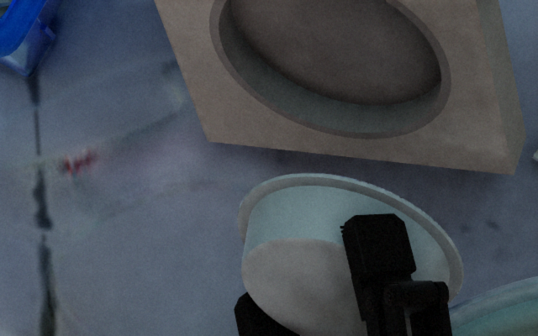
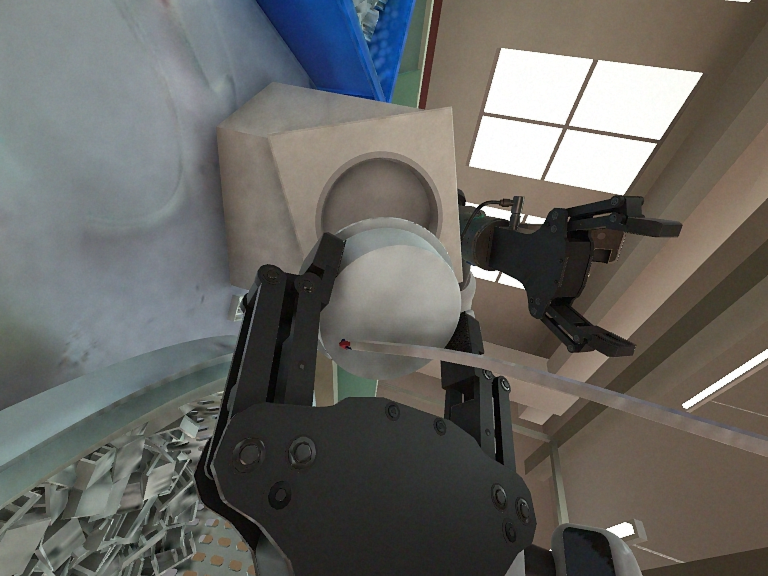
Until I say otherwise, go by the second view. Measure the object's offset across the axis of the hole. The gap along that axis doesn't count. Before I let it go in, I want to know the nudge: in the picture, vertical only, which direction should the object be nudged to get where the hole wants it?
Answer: Up

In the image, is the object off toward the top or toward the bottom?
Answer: Bottom

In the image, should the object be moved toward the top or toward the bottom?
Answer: Top

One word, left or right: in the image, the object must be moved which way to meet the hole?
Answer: right
